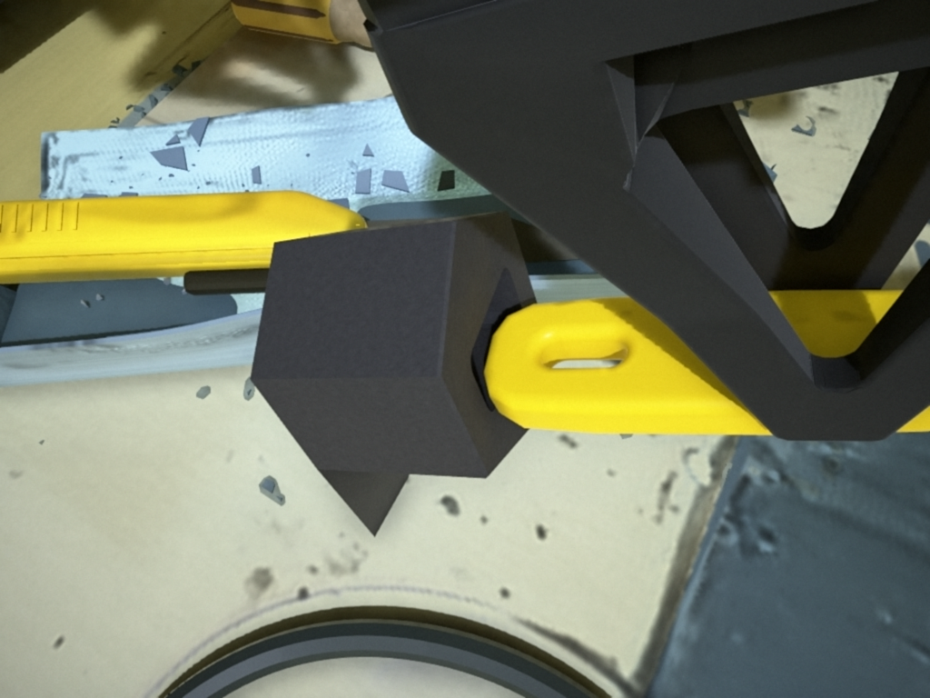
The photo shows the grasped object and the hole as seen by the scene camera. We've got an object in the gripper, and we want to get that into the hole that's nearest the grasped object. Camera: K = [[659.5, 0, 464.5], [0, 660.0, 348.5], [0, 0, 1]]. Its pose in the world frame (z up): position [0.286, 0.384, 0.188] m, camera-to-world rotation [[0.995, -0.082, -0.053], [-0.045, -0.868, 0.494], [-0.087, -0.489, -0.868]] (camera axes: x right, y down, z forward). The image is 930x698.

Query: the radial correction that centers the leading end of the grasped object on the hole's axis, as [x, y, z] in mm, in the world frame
[1.9, 6.6, -1.3]

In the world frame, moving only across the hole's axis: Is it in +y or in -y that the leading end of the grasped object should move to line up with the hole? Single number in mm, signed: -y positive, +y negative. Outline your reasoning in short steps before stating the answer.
Move down in the image ≈ -5.2 mm, along [-0.05, -0.87, -0.49]
Move away from the camera ≈ 4.6 mm, along [0.36, 0.44, -0.82]
y: -5.2 × -0.87 + 4.6 × 0.44 = 6.5 mm
=> -6.5

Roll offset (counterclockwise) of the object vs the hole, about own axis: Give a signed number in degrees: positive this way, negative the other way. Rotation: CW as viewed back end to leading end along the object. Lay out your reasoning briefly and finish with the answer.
Across its leading end, its midline runs from (485, 398) to (500, 333)
Matched to the hole, that would run from (483, 394) to (502, 337)
So it's rolled about 11° counterclockwise
=> 11

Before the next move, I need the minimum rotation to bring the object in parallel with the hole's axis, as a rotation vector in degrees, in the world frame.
[0, 0, 0]

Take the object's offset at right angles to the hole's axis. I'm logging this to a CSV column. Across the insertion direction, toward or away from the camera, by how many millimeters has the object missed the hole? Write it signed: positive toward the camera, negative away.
4.6

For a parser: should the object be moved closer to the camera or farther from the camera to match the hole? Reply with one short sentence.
It should be moved farther from the camera.

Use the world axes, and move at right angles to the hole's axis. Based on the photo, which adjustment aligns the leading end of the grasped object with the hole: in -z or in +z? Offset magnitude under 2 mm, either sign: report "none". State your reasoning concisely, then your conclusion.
Move down in the image ≈ -5.2 mm, along [-0.05, -0.87, -0.49]
Move away from the camera ≈ 4.6 mm, along [0.36, 0.44, -0.82]
z: -5.2 × -0.49 + 4.6 × -0.82 = -1.2 mm
=> none

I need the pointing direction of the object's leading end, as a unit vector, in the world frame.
[-0.93, 0.22, -0.29]

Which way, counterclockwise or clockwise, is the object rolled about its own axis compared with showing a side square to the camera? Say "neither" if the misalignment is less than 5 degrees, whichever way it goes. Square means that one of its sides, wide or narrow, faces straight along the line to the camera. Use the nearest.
clockwise
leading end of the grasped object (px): (493, 364)
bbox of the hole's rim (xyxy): [467, 261, 525, 419]
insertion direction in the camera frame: [-0.91, 0.03, 0.41]
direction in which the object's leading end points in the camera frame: [-0.91, 0.02, 0.41]
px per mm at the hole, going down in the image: 5.2
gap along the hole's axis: 0.4 mm
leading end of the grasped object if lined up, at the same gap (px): (501, 337)
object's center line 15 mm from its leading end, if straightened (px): (572, 363)
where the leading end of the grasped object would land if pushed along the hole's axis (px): (491, 364)
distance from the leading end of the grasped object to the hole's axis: 7.0 mm
